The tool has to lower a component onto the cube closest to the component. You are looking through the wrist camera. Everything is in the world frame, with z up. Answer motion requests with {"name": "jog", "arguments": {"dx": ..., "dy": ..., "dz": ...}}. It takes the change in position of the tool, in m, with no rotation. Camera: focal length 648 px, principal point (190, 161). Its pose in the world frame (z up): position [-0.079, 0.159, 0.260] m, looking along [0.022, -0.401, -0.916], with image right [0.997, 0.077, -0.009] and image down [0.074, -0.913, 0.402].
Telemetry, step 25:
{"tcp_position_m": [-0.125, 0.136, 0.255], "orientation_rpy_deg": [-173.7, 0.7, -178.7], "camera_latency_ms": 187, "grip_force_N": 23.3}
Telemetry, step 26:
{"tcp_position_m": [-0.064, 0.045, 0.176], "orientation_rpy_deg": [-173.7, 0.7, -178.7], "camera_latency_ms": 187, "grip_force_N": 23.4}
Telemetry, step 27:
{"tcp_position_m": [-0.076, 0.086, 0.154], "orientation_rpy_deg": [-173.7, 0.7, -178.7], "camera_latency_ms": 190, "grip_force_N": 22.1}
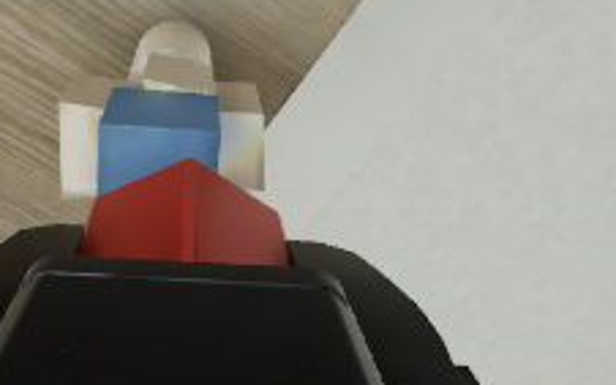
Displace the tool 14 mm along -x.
{"name": "jog", "arguments": {"dx": -0.014, "dy": 0.000, "dz": 0.000}}
